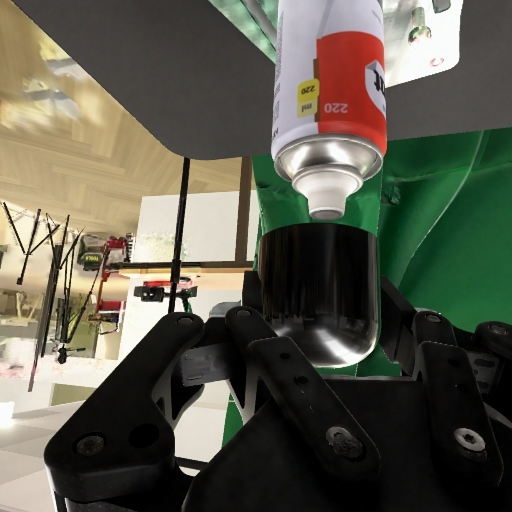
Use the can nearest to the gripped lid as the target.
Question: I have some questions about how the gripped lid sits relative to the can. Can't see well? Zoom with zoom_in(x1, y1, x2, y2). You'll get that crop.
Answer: zoom_in(220, 150, 410, 340)
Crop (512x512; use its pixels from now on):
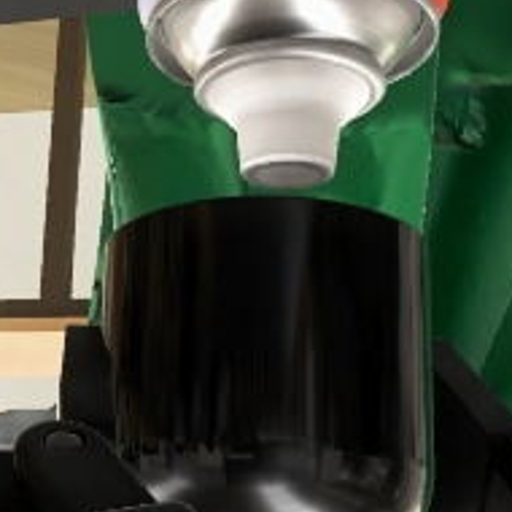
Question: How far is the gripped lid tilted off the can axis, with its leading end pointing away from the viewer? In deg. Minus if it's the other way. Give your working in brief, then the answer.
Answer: If it were straight, the gripped lid would be seen about 75° from end-on
It's seen about 70° from end-on
Its tail end leans 75 - 70 = 5° toward the viewer, so its leading end points away from the viewer
Final answer: 5
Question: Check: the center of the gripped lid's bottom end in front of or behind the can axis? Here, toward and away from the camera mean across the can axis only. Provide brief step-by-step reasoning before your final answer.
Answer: Leading end at (262, 257), can at (287, 176)
Gap along the axis ≈ 13.2 mm
Pushed straight on, it lands at (263, 183)
Its miss has a component of 6.9 px away from the viewer
Scale that way ≈ 1.98 px/mm
Offset = 6.9 / 1.98 = 3.5 mm
Final answer: Behind
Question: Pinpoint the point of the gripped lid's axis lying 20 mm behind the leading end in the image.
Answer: (261, 373)
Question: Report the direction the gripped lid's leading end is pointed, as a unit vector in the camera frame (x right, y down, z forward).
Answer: [0.06, -0.95, 0.31]
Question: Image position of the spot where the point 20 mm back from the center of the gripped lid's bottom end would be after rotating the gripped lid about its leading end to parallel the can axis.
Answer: (260, 375)
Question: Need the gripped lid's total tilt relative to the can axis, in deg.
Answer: 5°
